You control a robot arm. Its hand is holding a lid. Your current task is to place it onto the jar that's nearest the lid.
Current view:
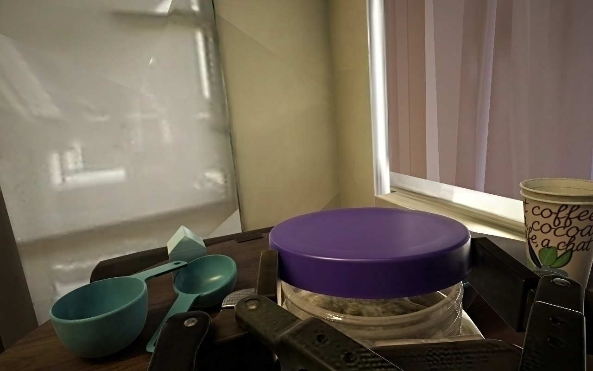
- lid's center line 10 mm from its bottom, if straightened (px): (364, 236)
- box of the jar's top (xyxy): [283, 238, 460, 318]
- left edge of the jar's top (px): (284, 268)
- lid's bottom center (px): (365, 255)
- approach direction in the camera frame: [0.08, 0.98, 0.21]
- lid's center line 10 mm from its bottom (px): (364, 235)
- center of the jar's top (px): (368, 268)
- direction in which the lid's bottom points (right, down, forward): [0.06, 0.99, 0.14]
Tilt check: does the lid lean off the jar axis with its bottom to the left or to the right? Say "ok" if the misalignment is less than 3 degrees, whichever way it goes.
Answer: ok
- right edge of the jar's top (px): (460, 269)
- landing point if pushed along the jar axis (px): (366, 270)
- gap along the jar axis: 0.0078 m
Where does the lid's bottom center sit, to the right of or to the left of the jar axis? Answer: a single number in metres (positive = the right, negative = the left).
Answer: -0.0011
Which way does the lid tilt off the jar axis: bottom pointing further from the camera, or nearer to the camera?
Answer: nearer
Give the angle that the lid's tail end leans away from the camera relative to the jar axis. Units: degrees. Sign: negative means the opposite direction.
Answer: 4
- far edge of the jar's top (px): (366, 238)
